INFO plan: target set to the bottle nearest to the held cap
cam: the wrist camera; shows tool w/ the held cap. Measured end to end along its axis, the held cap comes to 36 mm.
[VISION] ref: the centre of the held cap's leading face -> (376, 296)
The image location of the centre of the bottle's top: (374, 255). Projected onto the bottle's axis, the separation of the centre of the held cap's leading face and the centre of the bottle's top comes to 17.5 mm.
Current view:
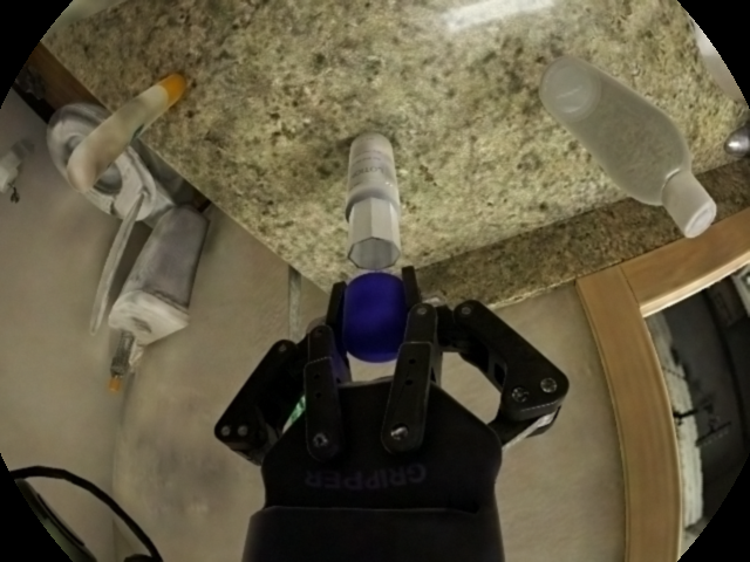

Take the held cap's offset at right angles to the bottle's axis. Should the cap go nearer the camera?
Yes
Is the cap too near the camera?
No
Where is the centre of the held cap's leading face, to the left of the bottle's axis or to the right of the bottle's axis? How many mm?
0.5 mm right
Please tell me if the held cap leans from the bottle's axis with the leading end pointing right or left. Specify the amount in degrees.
0°
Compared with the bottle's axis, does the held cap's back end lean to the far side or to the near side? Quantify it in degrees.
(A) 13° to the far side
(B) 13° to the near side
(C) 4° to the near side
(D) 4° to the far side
B
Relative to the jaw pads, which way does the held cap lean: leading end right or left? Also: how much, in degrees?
1° right
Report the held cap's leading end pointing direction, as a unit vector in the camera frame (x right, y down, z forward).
[-0.02, -0.68, 0.73]
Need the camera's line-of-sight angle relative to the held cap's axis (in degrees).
46
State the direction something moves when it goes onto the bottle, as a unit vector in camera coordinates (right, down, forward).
[-0.03, -0.83, 0.56]
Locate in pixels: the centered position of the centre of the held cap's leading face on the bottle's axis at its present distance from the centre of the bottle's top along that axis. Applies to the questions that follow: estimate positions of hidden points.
(375, 281)
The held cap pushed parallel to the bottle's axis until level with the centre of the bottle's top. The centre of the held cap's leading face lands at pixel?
(375, 271)
